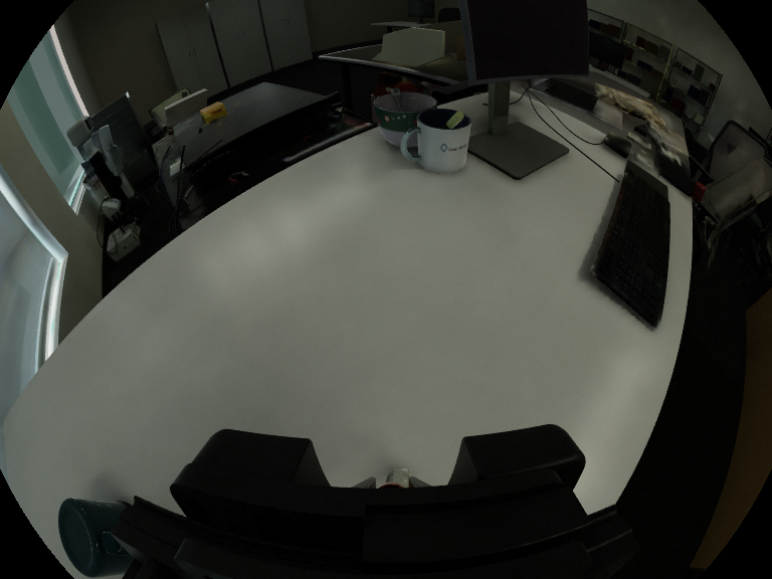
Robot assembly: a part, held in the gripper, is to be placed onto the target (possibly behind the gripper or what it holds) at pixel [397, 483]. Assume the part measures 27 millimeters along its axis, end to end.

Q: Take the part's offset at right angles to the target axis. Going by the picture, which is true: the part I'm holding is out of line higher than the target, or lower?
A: lower
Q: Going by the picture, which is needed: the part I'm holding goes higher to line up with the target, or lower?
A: higher
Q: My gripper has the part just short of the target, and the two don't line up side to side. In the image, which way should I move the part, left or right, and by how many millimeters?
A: Right, 2.9 mm
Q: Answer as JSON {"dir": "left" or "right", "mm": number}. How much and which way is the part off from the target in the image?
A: {"dir": "left", "mm": 2.9}
